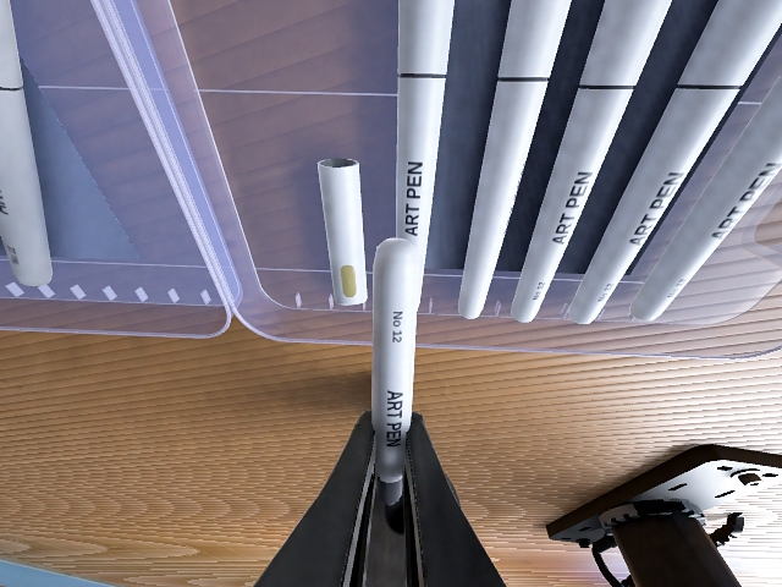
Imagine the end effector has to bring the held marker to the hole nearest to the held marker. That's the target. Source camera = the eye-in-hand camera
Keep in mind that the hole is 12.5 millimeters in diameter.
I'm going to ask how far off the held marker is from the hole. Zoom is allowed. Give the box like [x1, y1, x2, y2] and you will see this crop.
[290, 430, 440, 580]
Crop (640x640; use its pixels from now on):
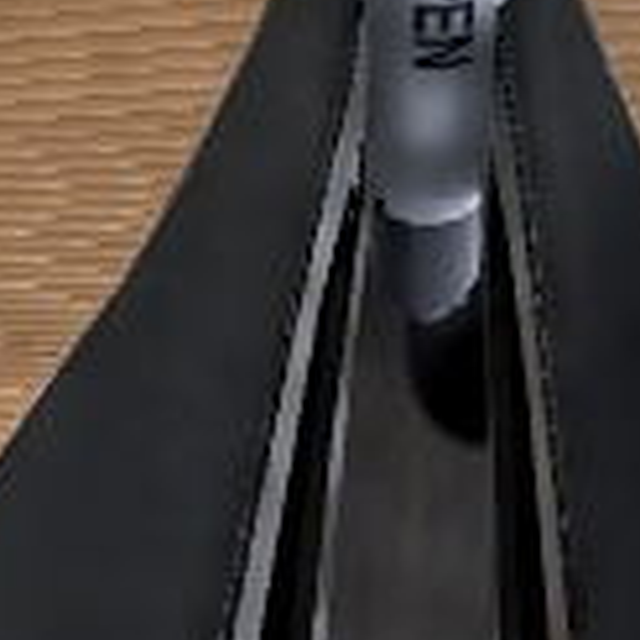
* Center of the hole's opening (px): [481, 350]
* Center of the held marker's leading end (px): [423, 311]
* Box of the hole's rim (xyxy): [410, 267, 552, 442]
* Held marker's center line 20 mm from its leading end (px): [429, 178]
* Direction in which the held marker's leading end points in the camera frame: [-0.03, 0.88, 0.47]
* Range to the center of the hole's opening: 13.3 cm
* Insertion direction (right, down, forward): [-0.01, 0.80, 0.60]
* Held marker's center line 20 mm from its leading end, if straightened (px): [425, 221]
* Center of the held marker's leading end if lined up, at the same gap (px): [481, 348]
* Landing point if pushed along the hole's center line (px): [423, 313]
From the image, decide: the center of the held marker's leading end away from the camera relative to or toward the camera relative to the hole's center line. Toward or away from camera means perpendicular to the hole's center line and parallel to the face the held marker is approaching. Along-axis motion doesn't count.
Away
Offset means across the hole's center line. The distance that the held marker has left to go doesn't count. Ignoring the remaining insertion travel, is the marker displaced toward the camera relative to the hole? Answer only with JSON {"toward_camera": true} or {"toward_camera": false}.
{"toward_camera": false}
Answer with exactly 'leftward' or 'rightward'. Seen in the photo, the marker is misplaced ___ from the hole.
leftward
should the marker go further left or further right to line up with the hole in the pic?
further right
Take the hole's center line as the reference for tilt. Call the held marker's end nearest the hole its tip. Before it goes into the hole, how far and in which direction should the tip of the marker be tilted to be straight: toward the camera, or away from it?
9° away from the camera
